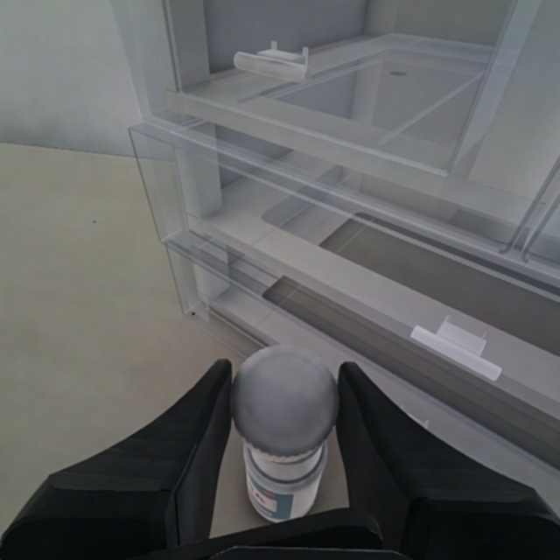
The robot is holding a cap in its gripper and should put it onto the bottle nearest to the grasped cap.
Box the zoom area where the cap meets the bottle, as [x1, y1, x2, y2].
[200, 300, 400, 500]
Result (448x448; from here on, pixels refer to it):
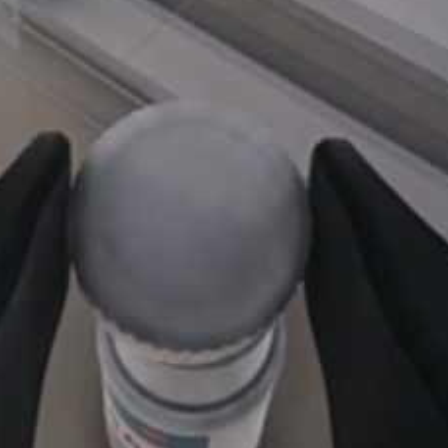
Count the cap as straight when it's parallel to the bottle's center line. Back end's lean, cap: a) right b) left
a
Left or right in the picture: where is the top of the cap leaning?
Right
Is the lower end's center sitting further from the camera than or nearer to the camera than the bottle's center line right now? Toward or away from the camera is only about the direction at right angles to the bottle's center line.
Nearer
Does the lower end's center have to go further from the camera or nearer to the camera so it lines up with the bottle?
Further
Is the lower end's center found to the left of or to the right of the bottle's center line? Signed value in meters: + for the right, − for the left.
-0.0024
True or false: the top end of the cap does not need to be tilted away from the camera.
False
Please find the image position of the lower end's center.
[184, 242]
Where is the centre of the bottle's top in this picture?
[195, 279]
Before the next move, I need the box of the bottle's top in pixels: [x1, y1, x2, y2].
[109, 201, 282, 370]
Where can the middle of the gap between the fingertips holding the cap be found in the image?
[188, 185]
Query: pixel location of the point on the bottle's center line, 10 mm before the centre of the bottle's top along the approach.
[197, 252]
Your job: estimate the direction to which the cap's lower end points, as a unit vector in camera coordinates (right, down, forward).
[-0.04, 0.53, 0.85]
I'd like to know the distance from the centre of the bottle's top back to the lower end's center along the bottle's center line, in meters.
0.0170
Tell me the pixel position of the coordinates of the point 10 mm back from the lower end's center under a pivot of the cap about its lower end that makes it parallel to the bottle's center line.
[186, 210]
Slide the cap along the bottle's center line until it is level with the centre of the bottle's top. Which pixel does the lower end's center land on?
[181, 289]
